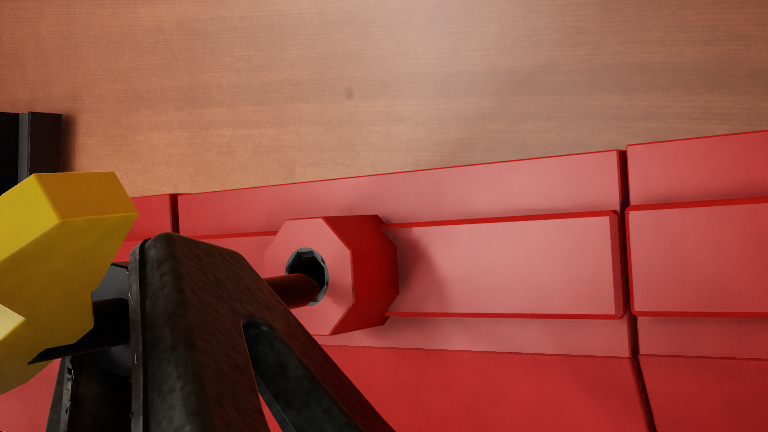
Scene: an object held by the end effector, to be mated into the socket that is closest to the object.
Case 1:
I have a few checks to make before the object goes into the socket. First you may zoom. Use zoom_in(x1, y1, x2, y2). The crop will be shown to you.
zoom_in(210, 210, 370, 370)
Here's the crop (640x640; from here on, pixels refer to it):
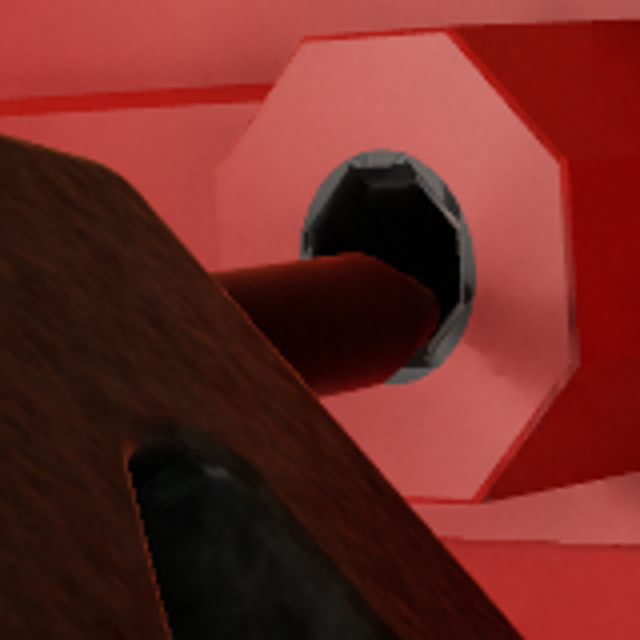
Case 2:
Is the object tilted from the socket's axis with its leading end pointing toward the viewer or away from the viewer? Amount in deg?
14.1° away
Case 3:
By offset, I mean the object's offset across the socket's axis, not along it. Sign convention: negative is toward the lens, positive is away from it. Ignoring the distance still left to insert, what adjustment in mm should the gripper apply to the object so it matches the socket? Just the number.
3.3
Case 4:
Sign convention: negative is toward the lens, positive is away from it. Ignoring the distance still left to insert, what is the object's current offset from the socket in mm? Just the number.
-3.3
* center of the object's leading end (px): (417, 310)
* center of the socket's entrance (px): (385, 267)
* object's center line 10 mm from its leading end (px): (311, 329)
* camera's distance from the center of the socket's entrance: 16.7 cm
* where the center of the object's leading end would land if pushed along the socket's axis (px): (444, 307)
